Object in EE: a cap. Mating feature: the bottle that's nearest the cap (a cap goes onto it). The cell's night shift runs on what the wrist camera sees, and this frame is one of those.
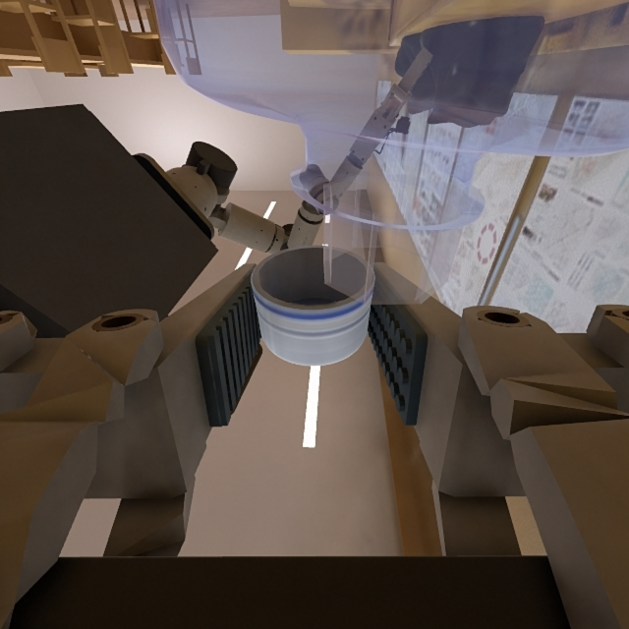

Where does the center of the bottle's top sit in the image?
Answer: (382, 270)
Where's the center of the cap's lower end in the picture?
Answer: (312, 272)
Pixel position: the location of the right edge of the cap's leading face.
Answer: (375, 275)
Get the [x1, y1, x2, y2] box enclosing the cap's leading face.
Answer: [250, 244, 374, 310]
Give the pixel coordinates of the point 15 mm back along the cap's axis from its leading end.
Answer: (313, 314)
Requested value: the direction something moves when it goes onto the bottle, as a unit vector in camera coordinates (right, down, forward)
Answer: [-0.02, -0.78, -0.62]
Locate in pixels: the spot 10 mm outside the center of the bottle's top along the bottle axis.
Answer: (377, 305)
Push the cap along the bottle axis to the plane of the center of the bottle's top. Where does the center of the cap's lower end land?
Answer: (312, 249)
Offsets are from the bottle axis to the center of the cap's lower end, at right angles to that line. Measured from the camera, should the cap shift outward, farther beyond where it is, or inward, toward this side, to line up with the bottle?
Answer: Inward
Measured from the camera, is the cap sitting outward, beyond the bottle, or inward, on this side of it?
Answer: Outward
